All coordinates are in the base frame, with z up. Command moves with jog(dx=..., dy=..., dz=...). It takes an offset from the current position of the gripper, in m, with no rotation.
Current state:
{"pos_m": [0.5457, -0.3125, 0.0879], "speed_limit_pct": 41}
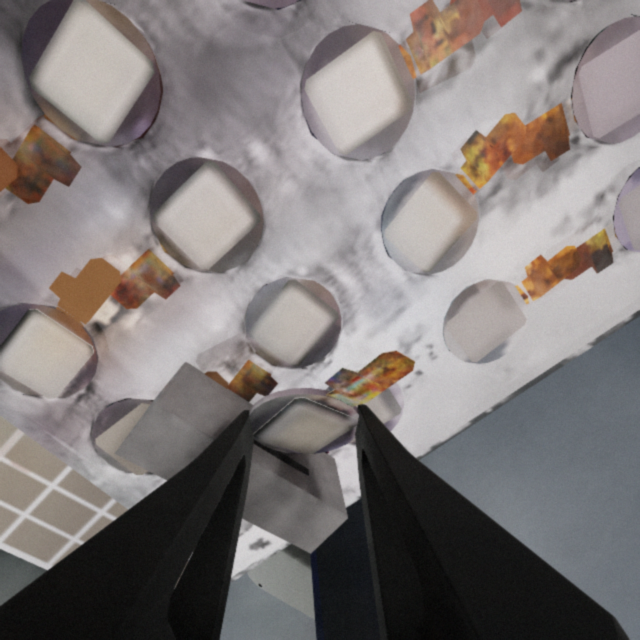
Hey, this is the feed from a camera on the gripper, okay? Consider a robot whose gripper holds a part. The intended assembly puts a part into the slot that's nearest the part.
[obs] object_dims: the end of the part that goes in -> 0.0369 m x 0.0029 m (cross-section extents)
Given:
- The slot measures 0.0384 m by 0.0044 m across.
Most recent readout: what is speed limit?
41%
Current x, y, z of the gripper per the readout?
[0.5457, -0.3125, 0.0879]
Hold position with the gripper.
jog(dx=0.0000, dy=0.0000, dz=0.0000)
